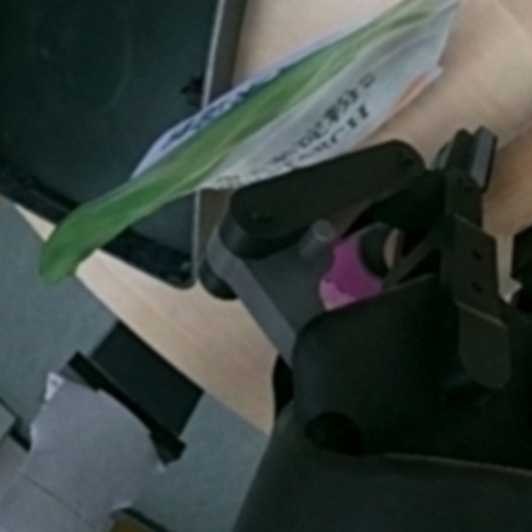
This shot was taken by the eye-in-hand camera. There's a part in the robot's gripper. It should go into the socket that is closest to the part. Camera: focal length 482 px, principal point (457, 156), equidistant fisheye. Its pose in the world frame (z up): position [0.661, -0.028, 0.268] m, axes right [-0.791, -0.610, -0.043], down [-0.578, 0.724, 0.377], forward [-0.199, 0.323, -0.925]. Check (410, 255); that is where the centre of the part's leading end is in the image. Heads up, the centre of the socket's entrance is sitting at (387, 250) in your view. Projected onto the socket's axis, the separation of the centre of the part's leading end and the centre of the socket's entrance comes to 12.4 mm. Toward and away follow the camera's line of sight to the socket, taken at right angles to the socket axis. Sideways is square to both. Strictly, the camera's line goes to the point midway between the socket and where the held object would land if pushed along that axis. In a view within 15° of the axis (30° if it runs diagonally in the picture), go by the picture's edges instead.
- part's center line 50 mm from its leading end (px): (467, 218)
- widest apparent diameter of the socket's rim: 60 px
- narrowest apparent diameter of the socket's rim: 53 px
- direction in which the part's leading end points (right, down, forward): [-0.51, 0.44, 0.74]
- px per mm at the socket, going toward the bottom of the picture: 2.1
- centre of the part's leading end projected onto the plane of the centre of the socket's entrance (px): (400, 260)

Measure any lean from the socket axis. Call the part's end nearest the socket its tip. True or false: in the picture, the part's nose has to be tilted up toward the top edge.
True

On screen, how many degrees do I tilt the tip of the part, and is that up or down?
2°, up

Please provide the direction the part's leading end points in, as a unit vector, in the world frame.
[0.00, 0.87, -0.49]

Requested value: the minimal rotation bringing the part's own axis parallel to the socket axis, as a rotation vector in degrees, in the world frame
[-4, 0, 0]

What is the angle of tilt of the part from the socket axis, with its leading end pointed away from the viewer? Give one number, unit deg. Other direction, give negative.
-4

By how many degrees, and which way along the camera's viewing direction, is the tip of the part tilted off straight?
4° toward the camera

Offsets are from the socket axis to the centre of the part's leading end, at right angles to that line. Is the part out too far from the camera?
Yes

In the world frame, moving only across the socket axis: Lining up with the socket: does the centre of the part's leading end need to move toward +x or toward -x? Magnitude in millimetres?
+x, 7.9 mm

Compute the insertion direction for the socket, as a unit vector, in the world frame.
[0.00, 0.83, -0.55]
